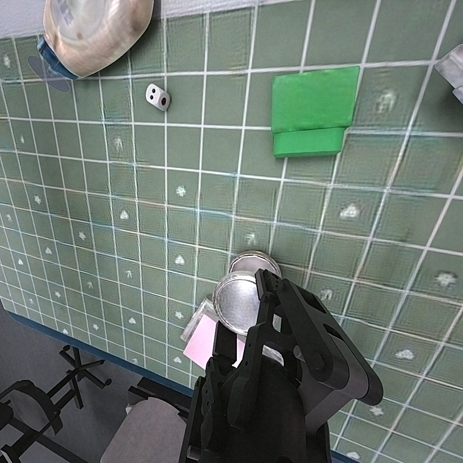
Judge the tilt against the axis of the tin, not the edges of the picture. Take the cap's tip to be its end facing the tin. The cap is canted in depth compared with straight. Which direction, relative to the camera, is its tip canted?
Away from the camera
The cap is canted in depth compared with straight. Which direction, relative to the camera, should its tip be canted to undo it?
Toward the camera
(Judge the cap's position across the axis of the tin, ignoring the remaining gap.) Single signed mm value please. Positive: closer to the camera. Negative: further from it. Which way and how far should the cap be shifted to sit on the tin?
4.0
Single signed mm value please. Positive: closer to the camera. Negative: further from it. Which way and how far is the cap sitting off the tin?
-4.0
